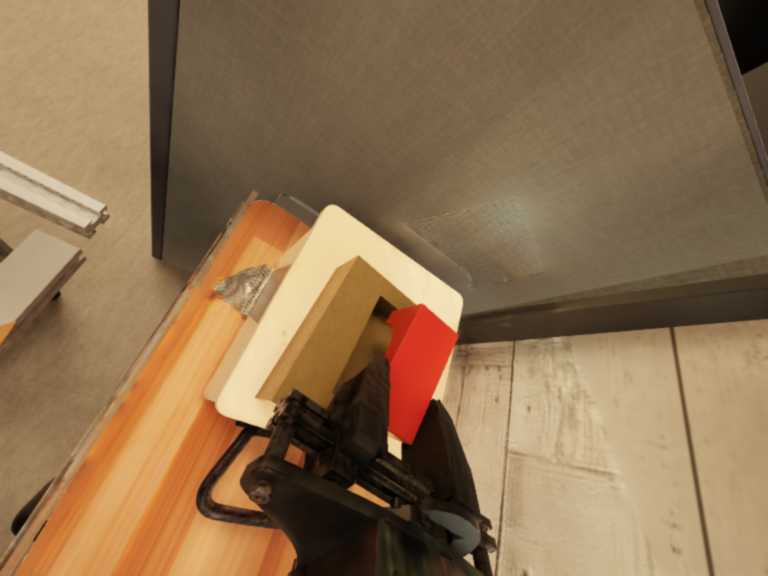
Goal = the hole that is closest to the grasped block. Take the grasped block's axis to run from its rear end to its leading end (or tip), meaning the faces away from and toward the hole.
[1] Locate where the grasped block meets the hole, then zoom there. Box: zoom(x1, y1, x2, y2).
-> zoom(220, 250, 470, 500)
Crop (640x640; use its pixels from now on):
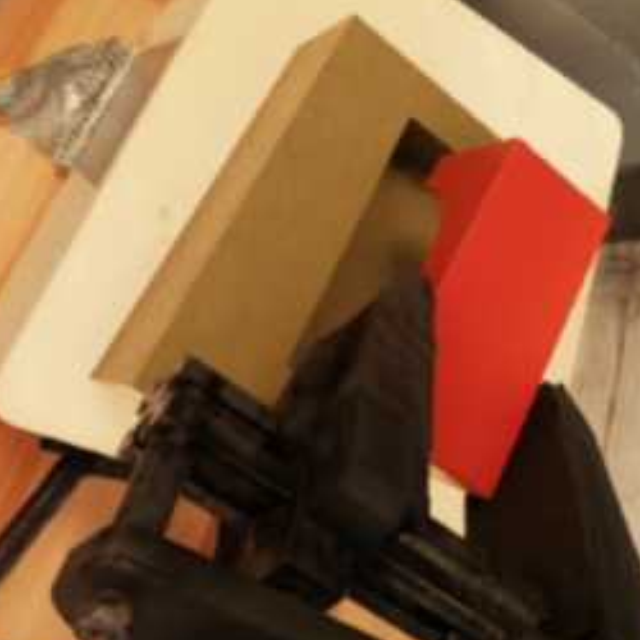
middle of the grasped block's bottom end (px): (424, 303)
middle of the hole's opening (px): (406, 266)
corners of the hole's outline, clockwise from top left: (410, 115), (500, 189), (401, 435), (285, 364)
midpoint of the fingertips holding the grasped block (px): (450, 364)
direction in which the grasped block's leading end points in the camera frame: [-0.50, 0.20, 0.85]
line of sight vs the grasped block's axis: 30.1°
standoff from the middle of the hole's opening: 8 mm
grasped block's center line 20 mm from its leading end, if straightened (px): (484, 301)
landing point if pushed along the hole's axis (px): (403, 304)
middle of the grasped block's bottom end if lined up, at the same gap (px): (427, 264)
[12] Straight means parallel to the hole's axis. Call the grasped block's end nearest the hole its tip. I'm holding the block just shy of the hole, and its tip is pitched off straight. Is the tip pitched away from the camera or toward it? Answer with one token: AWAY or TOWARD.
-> AWAY
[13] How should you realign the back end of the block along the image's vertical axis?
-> Tilt it up
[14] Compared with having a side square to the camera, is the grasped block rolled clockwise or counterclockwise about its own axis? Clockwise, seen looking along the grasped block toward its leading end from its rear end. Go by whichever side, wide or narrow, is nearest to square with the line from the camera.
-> clockwise
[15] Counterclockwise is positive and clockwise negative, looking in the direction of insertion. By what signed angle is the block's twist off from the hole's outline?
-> -2.8°
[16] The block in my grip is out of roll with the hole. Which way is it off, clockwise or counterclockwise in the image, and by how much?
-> Clockwise, by 2.8°.
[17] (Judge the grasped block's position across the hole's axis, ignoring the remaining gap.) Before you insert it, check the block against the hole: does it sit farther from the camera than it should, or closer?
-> Closer
